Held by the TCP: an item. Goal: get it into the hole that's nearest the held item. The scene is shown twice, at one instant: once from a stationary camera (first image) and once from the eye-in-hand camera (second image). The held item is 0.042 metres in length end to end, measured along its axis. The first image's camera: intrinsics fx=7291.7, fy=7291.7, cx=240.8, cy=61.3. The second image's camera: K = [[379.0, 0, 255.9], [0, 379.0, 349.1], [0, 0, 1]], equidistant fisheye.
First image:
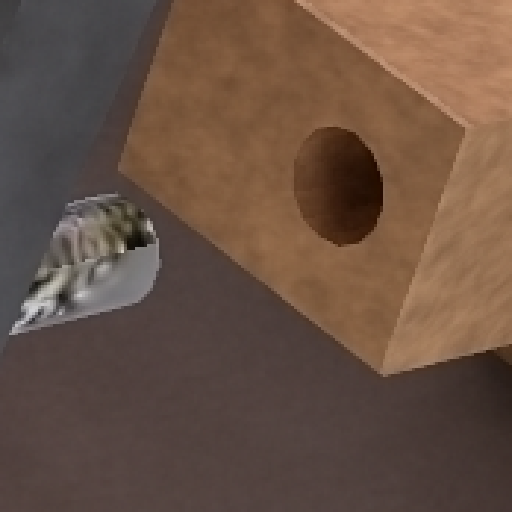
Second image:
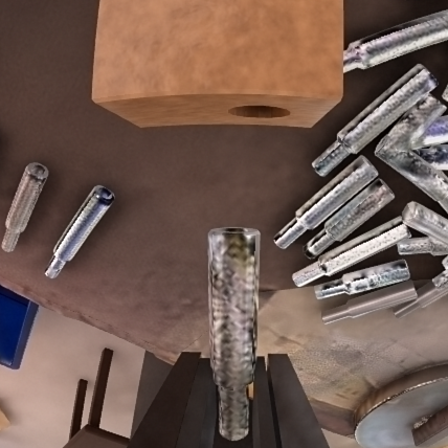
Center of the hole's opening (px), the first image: (337, 186)
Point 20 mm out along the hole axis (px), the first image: (165, 224)

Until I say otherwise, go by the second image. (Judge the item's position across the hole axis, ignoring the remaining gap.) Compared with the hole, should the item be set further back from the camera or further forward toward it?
Further forward

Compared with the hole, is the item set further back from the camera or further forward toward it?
Further back
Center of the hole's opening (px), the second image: (259, 112)
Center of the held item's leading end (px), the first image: (122, 248)
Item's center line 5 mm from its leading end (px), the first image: (77, 259)
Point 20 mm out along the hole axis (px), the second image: (255, 235)
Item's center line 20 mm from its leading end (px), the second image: (233, 337)
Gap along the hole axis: 2.0 cm

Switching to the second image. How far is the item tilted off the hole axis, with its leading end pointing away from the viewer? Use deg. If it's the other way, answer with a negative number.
-1

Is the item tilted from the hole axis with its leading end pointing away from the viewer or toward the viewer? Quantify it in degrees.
1° toward
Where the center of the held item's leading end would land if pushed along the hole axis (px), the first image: (291, 211)
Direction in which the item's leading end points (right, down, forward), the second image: [0.02, -0.91, -0.42]
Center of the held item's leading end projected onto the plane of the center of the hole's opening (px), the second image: (236, 117)
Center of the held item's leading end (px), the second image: (234, 230)

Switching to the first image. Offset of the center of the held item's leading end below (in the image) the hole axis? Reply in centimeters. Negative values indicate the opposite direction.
0.1

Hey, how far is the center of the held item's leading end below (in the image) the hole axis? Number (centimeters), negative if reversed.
0.1
